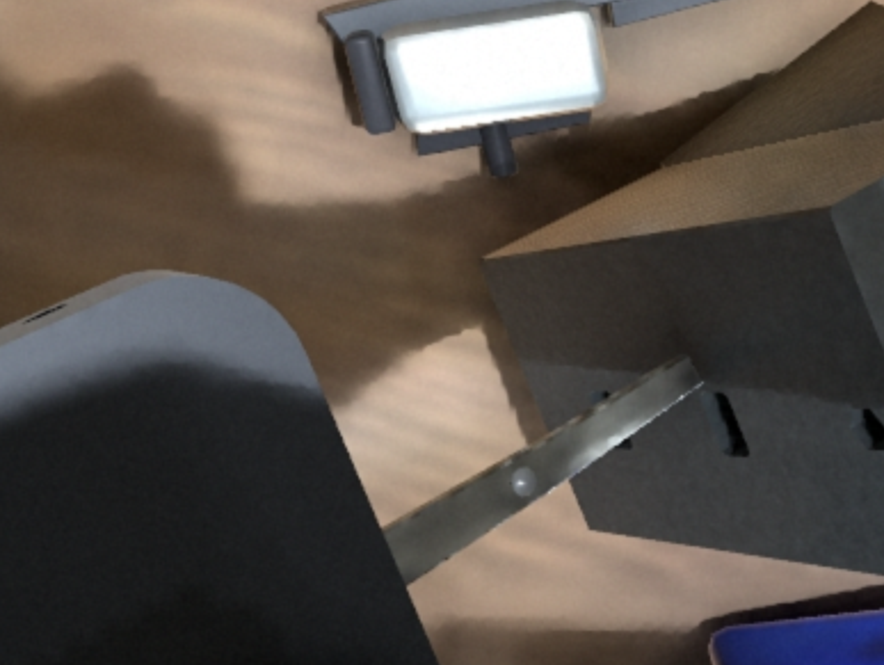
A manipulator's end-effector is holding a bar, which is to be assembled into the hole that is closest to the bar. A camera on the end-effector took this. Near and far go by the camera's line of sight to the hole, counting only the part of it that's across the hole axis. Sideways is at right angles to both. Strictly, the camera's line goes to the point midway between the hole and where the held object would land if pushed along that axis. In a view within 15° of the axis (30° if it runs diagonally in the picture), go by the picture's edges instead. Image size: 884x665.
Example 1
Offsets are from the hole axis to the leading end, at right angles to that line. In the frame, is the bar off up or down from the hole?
up

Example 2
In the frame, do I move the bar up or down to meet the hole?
down

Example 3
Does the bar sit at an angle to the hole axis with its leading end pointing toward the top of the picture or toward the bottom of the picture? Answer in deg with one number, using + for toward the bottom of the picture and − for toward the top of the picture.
-1

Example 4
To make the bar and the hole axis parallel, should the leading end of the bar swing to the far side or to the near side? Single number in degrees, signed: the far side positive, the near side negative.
-1

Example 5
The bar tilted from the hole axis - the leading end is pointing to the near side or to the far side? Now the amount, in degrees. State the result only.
far side, 1°

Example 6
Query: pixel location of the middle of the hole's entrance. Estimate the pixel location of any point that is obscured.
x=724, y=424

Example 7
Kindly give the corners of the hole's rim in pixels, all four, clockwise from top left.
x=697, y=391, x=725, y=392, x=752, y=457, x=723, y=455

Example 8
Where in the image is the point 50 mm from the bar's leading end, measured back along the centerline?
x=409, y=544

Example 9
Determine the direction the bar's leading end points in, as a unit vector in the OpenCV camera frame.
[0.79, -0.39, 0.47]

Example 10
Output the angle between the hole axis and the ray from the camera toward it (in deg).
57°

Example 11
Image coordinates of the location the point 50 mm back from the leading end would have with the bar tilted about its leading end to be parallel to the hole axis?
x=404, y=538

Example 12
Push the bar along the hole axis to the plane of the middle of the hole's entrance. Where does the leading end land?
x=698, y=364
